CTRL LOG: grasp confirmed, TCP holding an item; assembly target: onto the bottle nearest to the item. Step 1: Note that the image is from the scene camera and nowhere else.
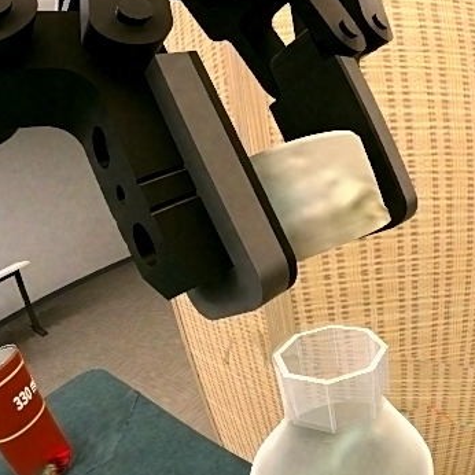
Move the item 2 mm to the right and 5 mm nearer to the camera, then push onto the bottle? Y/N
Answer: No. That move goes the wrong way. Tilt the item's upper end 12.5° to the right and 6.2° nearer to the camera, pivoting on its leading end. Shift the item 2 mm to the right and 5 mm further from the camera. Then push it straight on.
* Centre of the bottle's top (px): (329, 350)
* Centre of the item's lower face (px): (308, 245)
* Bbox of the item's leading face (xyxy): [229, 217, 390, 280]
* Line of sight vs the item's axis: 83.6°
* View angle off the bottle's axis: 60.2°
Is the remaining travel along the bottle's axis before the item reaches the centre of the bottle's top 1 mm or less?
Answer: No
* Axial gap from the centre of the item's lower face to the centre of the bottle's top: 26 mm
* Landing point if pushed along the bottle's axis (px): (324, 363)
